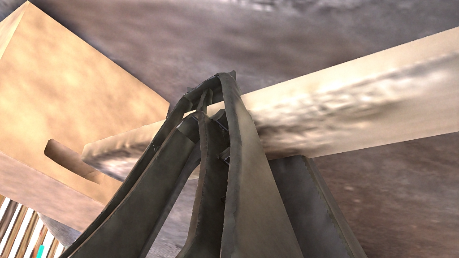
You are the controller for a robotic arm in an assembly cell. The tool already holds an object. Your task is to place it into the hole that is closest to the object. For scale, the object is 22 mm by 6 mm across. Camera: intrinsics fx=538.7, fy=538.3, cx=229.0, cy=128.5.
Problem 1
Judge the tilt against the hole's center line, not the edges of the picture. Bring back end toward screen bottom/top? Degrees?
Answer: Toward screen top, 3°

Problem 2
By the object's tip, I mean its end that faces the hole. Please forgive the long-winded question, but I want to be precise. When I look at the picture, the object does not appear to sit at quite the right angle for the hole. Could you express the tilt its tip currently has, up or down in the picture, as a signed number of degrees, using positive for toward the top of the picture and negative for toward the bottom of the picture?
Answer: +3°

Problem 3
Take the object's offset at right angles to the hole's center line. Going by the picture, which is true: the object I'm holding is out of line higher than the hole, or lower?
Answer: lower

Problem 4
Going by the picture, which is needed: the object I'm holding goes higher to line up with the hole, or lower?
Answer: higher

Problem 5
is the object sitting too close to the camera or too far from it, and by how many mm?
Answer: too close to the camera, 6.5 mm

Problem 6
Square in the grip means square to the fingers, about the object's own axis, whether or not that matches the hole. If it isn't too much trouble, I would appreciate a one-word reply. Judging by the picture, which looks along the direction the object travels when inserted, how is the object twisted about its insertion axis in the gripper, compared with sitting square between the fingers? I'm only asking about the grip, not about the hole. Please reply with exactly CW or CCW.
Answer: CCW

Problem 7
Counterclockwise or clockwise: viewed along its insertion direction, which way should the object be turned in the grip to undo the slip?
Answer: It should be turned clockwise in the grip.

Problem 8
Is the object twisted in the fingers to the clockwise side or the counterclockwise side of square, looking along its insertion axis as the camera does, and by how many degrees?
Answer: the counterclockwise side, 8 degrees

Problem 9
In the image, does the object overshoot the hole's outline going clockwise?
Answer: No.

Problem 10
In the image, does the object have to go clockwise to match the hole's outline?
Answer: Yes.

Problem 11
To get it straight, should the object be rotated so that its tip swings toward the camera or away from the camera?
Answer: Toward the camera

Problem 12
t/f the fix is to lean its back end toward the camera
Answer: false
